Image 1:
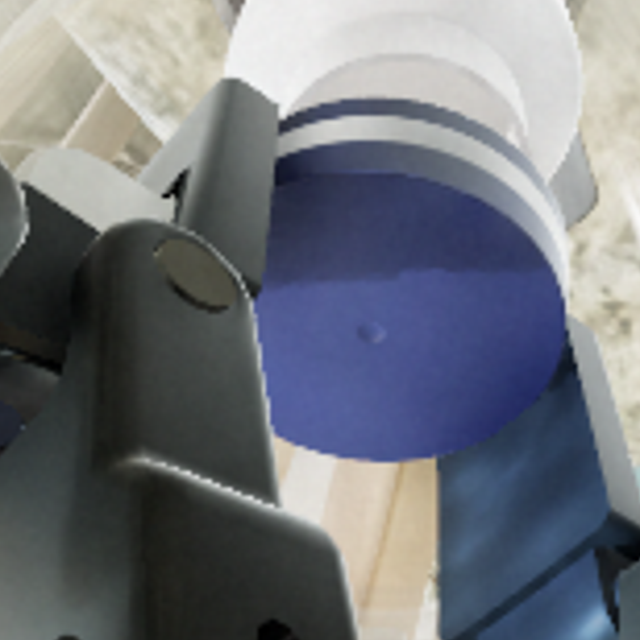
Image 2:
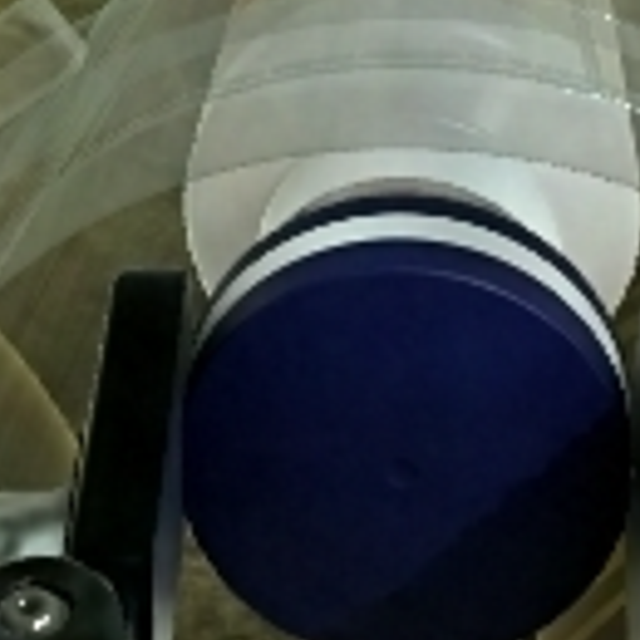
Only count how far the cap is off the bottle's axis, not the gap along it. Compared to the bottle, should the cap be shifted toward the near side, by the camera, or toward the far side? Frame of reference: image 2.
Toward the far side, 2.2 mm.
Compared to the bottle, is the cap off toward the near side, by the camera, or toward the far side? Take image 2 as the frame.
Toward the near side, 2.2 mm.
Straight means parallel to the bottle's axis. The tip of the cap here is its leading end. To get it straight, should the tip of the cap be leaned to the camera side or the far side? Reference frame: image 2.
Lean it 3° to the camera side.
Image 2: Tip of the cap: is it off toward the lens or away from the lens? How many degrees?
Away from the lens, 3°
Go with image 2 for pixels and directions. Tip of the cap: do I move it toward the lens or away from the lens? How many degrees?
Toward the lens, 3°
